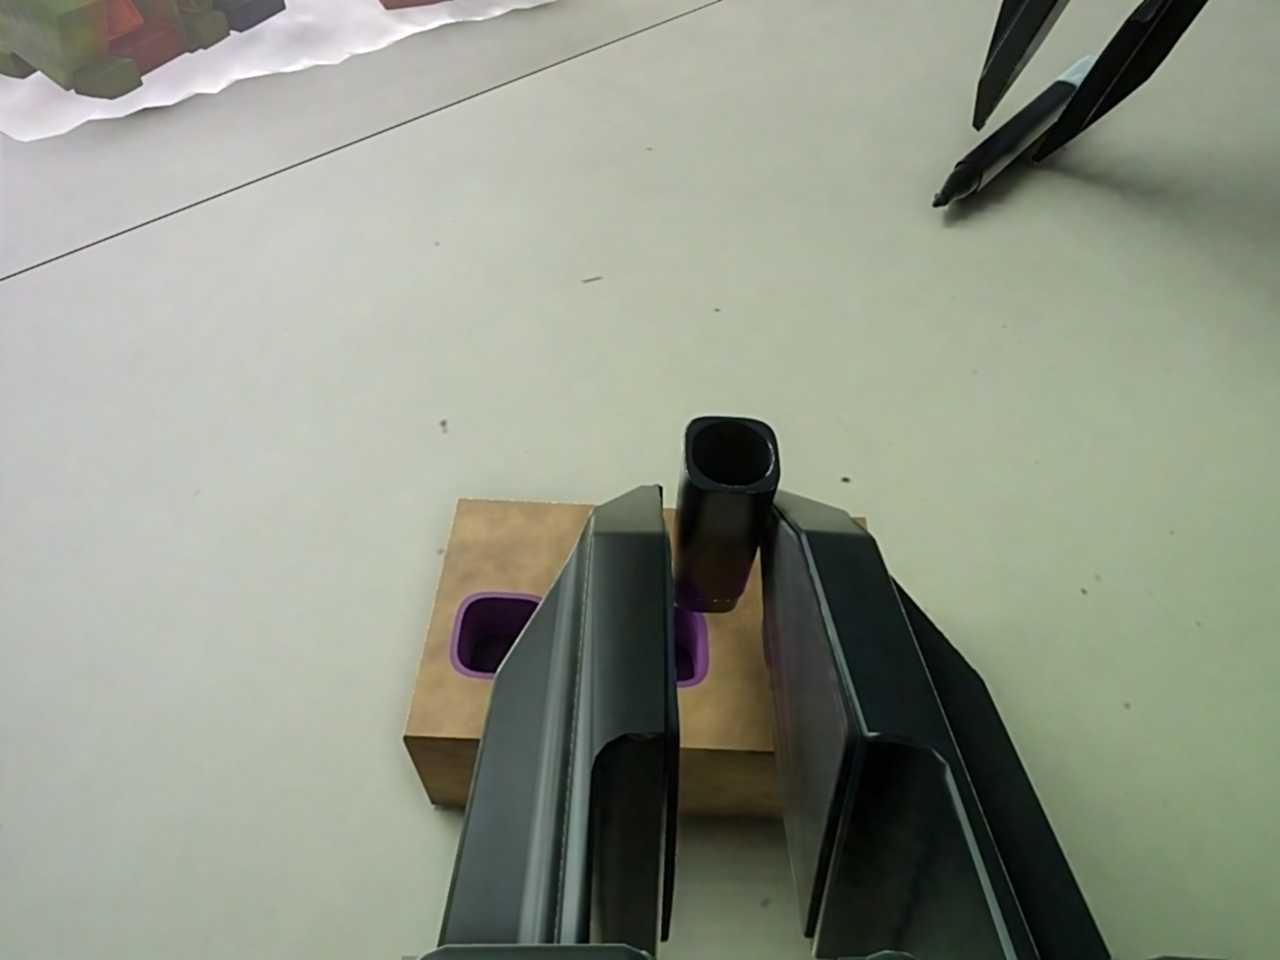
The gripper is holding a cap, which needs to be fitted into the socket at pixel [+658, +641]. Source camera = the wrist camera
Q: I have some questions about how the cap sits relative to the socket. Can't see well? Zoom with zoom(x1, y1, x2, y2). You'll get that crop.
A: zoom(500, 340, 890, 730)
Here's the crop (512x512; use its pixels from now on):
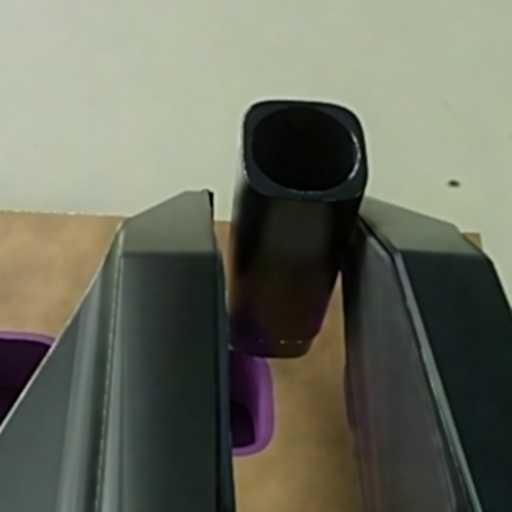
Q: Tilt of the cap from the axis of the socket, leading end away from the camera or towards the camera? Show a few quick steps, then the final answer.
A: If it were straight, the cap would be seen about 34° from end-on
It's seen about 27° from end-on
Its back end leans 34 - 27 = 7° towards the camera, so its leading end points away from the camera
=> Away
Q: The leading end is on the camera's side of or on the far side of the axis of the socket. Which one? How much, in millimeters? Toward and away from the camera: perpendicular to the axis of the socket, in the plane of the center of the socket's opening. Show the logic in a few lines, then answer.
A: Leading end at [268, 321], socket at [207, 395]
Gap along the axis ≈ 7.7 mm
Pushed straight in, it lands at [261, 358]
Its miss has a component of 45.8 px away from the camera
Scale that way ≈ 7.57 px/mm
Offset = 45.8 / 7.57 = 6.1 mm
=> 6.1 mm to the far side
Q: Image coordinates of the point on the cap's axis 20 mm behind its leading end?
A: [288, 227]
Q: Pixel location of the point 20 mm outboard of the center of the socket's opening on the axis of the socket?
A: [219, 294]
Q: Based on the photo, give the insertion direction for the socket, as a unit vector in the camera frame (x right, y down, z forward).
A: [-0.04, 0.66, 0.75]
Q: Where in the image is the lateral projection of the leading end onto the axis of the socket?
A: [212, 359]
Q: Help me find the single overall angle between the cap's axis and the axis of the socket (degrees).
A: 7
